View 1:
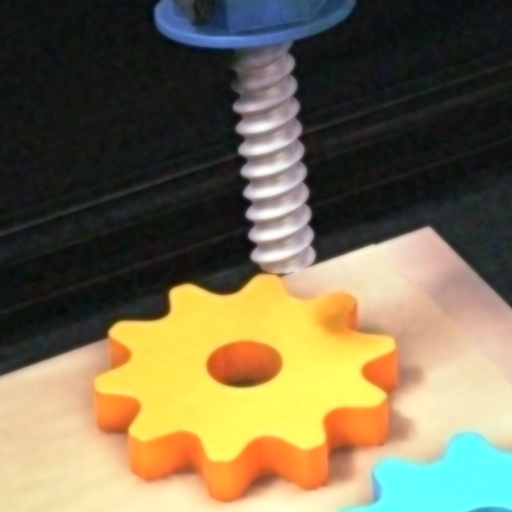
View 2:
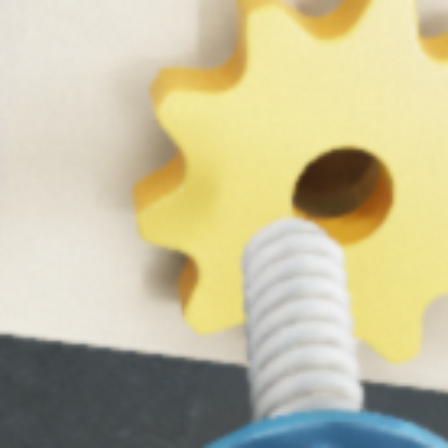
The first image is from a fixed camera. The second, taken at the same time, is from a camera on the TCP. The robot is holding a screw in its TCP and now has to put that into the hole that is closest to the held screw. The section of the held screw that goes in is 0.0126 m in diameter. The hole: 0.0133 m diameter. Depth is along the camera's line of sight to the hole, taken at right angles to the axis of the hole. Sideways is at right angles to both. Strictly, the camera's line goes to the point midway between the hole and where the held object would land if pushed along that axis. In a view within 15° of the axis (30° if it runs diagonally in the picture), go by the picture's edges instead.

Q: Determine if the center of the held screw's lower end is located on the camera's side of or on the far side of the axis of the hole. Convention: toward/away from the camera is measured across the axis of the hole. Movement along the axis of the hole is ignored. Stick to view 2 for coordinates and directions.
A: Camera's side
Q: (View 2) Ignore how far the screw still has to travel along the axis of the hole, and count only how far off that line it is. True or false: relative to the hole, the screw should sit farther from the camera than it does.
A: True
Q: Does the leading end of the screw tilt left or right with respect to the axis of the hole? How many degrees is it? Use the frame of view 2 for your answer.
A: Right, 9°
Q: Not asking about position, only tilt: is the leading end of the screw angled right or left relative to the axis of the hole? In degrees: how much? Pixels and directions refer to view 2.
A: Right, 9°
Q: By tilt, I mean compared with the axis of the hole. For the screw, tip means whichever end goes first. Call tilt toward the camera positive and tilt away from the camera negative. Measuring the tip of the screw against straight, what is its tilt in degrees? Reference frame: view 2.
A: +9°
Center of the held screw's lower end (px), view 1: (286, 261)
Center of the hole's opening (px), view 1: (244, 363)
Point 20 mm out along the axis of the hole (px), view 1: (238, 272)
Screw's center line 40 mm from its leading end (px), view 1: (261, 47)
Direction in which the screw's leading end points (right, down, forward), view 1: [0.11, 0.89, 0.43]
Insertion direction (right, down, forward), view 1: [0.05, 0.79, 0.62]
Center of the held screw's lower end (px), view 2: (286, 255)
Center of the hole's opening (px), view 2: (343, 198)
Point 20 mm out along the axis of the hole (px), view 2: (373, 263)
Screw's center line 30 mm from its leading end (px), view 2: (302, 424)
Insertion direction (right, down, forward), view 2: [-0.12, -0.61, 0.78]
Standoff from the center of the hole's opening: 17.4 mm
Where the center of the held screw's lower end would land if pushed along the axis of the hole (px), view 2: (266, 198)
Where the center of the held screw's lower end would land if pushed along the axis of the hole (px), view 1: (290, 340)
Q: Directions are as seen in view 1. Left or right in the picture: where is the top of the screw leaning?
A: Left
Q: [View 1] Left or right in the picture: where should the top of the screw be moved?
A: Right
